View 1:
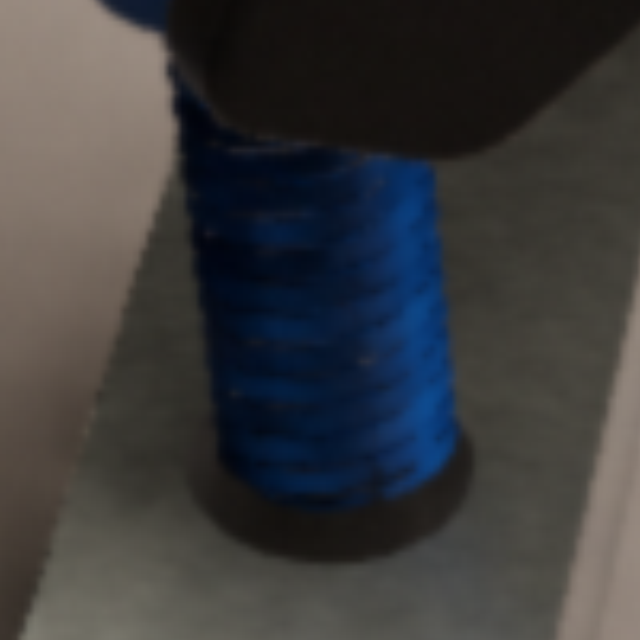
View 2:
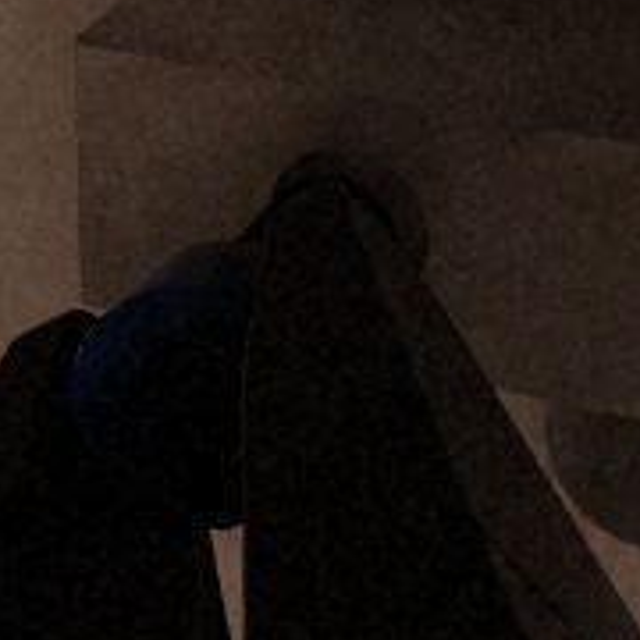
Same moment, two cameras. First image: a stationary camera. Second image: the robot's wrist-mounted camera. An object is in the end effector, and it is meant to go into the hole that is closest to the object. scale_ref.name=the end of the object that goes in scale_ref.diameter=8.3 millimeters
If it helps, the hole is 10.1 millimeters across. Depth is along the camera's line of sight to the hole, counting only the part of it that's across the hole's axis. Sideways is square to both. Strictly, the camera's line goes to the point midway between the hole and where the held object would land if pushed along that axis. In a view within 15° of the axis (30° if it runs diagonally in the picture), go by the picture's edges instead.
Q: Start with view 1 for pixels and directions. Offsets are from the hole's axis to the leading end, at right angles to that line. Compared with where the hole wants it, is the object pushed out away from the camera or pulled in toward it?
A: Pulled in

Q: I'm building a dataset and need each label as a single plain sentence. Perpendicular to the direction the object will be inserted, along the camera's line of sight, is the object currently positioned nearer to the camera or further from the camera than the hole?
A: It is positioned nearer to the camera.

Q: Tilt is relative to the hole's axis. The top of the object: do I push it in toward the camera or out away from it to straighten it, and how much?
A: In toward the camera, 7 degrees

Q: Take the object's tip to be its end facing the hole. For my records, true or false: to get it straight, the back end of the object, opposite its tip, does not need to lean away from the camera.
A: True

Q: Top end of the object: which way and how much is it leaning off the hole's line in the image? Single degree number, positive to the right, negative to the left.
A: -9°

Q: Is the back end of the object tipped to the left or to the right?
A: left

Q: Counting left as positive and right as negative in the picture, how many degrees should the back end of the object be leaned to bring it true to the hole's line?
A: -9°
